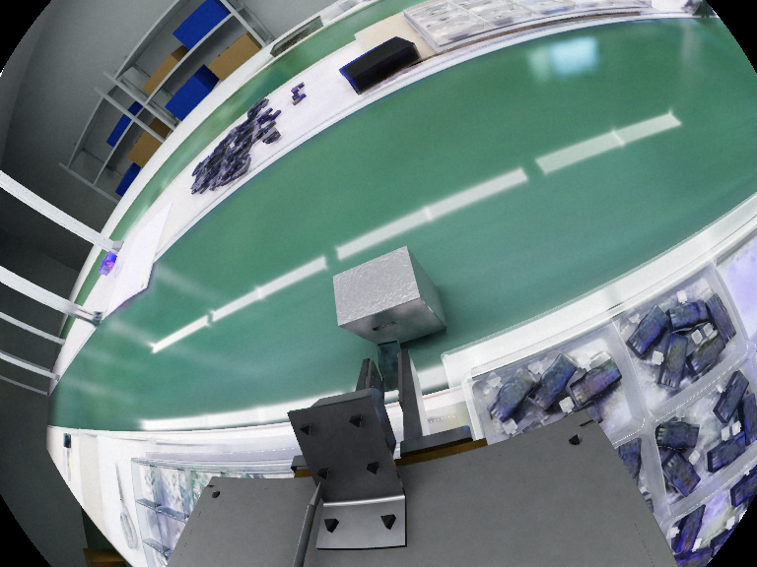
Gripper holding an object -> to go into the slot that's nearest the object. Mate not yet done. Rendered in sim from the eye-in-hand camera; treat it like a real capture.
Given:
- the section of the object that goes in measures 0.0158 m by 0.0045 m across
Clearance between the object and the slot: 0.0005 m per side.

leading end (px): x=387, y=341
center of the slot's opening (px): x=383, y=326
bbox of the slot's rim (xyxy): [370, 321, 397, 331]
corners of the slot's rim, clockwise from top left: x=370, y=328, x=393, y=321, x=397, y=323, x=374, y=331
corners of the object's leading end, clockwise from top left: x=375, y=342, x=398, y=338, x=398, y=340, x=376, y=344
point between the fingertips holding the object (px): x=391, y=370
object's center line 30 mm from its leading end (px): x=396, y=385
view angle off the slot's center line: 69.2°
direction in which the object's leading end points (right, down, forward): [-0.17, -0.85, 0.50]
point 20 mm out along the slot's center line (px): x=389, y=354
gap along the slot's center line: 0.010 m
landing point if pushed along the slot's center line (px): x=384, y=327
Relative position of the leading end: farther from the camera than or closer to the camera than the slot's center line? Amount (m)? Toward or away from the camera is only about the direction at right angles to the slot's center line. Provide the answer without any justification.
farther, 0.002 m
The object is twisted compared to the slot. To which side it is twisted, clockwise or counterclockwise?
Clockwise
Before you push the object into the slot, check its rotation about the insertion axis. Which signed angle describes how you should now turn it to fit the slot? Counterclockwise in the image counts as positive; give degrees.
+22.0°
